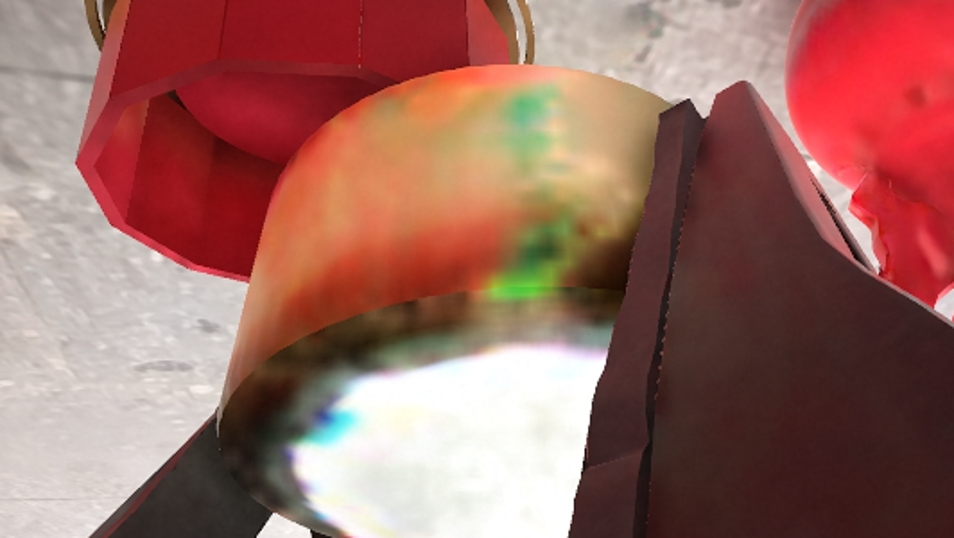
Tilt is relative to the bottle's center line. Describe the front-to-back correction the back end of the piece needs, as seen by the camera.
Leaning away from the camera
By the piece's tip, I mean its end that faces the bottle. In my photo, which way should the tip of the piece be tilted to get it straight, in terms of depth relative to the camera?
Toward the camera
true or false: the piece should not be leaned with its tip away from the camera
true
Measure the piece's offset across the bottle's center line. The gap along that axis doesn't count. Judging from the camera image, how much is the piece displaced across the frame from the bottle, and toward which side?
19 mm toward the right
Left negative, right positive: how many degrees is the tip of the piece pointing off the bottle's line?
2°
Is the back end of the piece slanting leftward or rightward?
It slants leftward.
